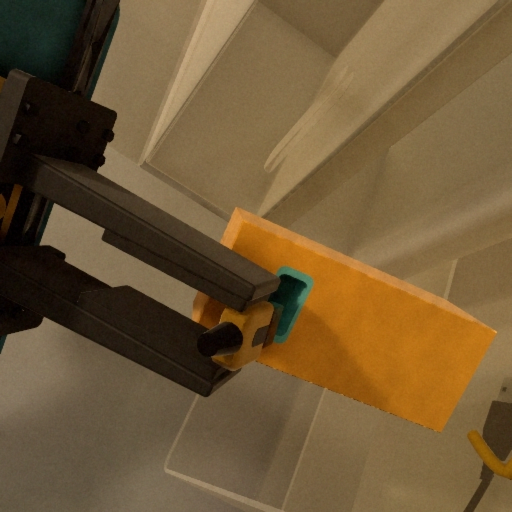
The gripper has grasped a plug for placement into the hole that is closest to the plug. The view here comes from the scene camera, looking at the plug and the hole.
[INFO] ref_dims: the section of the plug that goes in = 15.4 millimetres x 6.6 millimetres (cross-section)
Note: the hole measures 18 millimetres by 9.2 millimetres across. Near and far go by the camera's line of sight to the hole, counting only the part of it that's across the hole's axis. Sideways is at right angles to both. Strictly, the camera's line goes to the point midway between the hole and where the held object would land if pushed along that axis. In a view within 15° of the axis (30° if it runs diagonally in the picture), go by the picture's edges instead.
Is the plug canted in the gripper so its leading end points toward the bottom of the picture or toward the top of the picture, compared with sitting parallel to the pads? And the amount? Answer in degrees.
0°
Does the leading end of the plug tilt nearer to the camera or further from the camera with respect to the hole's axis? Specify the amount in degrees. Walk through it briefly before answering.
Leading end at (271,322)
30 mm back along its center line: (226,338)
If it were straight, that would be at (288,367)
The difference has a component of 44.3 px nearer to the camera
At about 4.06 px/mm, that's 44.3 / 4.06 = 10.9 mm
Its tail end leans asin(10.9 / 30) = 21° that way, so its leading end points further from the camera
Answer: further, 21°
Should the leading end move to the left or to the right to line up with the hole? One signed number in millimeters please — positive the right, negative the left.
+4.9
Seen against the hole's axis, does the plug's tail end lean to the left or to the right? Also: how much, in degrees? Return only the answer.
left, 21°
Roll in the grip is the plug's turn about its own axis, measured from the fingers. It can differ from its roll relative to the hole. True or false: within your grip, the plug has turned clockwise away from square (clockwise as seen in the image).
False
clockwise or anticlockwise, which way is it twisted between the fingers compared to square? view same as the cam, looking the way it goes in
anticlockwise
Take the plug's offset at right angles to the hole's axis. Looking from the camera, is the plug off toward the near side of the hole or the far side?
Far side
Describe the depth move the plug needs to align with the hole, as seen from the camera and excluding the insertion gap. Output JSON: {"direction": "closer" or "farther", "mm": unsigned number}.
{"direction": "closer", "mm": 2.3}
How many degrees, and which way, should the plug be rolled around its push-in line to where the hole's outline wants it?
8° clockwise.
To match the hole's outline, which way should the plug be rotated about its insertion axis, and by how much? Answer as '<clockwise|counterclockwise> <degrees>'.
clockwise 8
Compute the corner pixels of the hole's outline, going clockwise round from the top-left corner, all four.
(281,271), (309,283), (283,338), (255,326)
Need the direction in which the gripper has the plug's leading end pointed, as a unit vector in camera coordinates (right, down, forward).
[0.38, 0.00, 0.93]
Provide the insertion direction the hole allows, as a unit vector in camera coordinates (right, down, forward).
[-0.10, -0.21, 0.97]
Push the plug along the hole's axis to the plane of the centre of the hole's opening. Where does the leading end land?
(269,319)
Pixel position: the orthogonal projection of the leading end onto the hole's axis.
(284,308)
